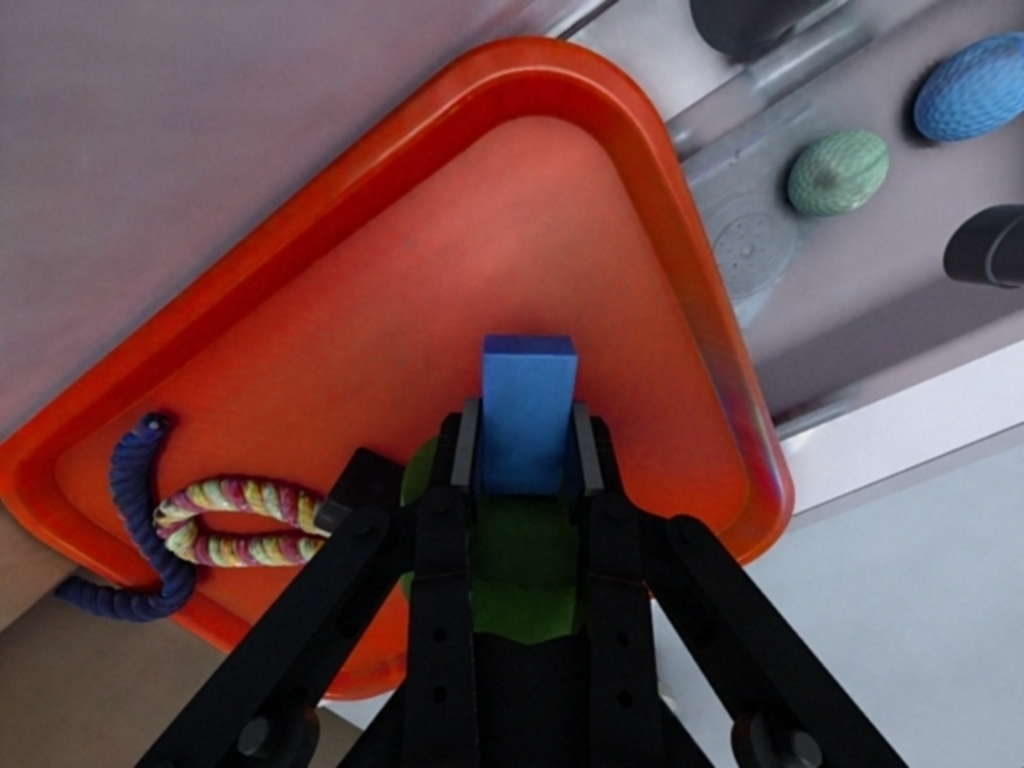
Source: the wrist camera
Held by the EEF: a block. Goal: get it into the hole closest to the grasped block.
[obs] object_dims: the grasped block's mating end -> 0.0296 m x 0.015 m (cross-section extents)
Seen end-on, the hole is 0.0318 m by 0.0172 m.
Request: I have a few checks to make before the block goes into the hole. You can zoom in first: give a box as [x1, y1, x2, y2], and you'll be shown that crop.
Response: [380, 320, 660, 600]
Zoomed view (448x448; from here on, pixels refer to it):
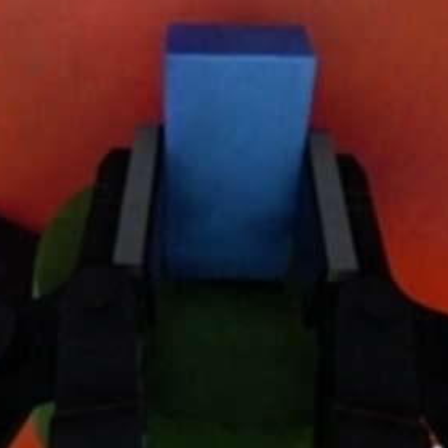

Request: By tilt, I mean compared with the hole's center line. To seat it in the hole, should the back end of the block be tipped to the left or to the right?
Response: right

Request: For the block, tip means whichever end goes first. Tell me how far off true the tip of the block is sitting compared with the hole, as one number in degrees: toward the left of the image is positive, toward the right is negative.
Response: -8°

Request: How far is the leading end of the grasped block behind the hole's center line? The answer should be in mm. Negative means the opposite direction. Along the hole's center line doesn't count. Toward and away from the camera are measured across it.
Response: -2

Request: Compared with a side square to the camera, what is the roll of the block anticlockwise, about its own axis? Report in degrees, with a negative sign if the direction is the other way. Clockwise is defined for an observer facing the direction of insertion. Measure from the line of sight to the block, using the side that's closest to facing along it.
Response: 3

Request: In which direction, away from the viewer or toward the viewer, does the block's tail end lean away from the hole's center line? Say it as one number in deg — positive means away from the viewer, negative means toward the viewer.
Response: -6

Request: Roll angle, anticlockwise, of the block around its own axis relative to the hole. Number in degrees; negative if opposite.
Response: 1
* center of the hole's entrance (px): x=222, y=261
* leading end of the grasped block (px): x=225, y=258
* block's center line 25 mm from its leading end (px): x=229, y=180
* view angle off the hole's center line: 50°
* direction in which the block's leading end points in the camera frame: [-0.03, 0.86, 0.51]
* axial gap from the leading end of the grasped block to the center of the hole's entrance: 3 mm
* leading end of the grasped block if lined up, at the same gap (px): x=224, y=251
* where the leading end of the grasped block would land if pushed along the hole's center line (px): x=222, y=268
